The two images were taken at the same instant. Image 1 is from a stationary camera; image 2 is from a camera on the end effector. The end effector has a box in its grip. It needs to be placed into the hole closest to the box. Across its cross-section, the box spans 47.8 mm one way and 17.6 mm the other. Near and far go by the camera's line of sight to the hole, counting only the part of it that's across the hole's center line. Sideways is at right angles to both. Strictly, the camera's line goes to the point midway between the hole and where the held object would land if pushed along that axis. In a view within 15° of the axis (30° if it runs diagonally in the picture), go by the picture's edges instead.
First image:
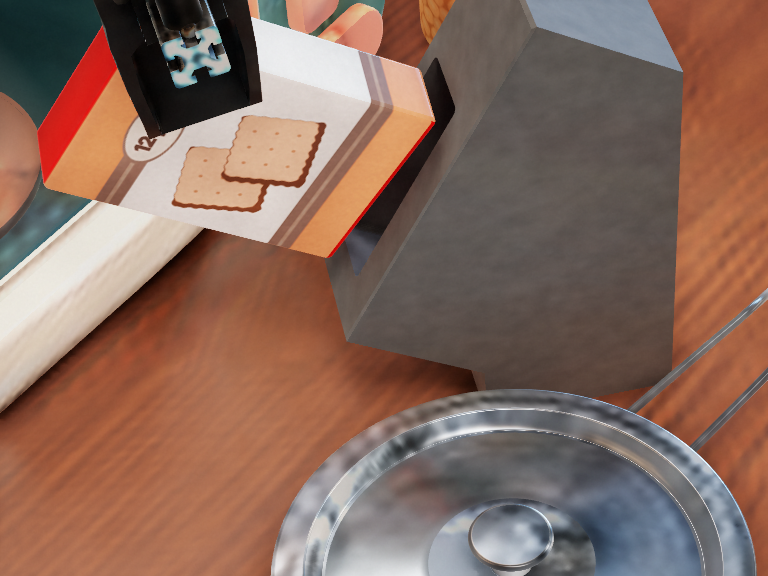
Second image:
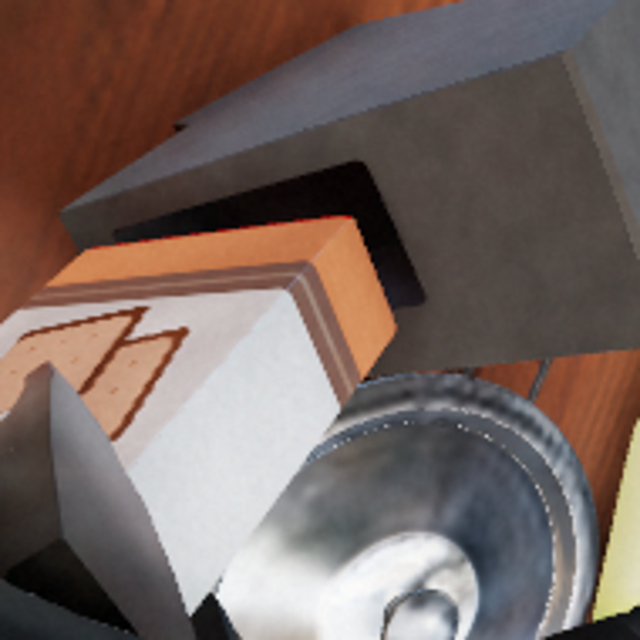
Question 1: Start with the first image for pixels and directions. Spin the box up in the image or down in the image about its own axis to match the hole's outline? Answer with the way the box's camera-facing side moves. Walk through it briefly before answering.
Across its leading end, its midline runs from (324, 233) to (431, 94)
Matched to the hole, that would run from (327, 242) to (428, 86)
So it's rolled about 7° down in the image
So: up
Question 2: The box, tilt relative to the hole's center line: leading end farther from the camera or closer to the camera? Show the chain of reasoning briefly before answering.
If it were straight, the box would be seen about 66° from end-on
It's seen about 61° from end-on
Its rear end leans 66 - 61 = 5° closer to the camera, so its leading end points farther from the camera
So: farther
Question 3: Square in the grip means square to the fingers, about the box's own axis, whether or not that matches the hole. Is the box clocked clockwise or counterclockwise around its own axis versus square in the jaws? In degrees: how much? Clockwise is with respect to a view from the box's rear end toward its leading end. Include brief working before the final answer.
Across its leading end, its midline runs from (324, 233) to (431, 94)
Square in the fingers, that would run from (328, 244) to (427, 84)
So it's rolled about 9° clockwise
So: 9 degrees clockwise
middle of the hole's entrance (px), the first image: (395, 168)
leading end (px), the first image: (376, 166)
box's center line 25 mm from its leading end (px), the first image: (281, 139)
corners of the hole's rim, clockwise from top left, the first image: (436, 54), (456, 110), (356, 278), (339, 221)
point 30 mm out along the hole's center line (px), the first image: (277, 136)
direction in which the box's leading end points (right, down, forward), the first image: [0.84, 0.21, 0.50]
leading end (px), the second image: (232, 283)
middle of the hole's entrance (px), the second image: (253, 263)
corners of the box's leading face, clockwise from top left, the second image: (87, 245), (356, 209), (402, 328), (137, 340)
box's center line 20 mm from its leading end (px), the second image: (151, 369)
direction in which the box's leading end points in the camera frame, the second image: [0.52, -0.57, 0.64]
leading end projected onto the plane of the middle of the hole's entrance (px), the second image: (252, 266)
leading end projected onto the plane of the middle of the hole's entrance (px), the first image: (395, 171)
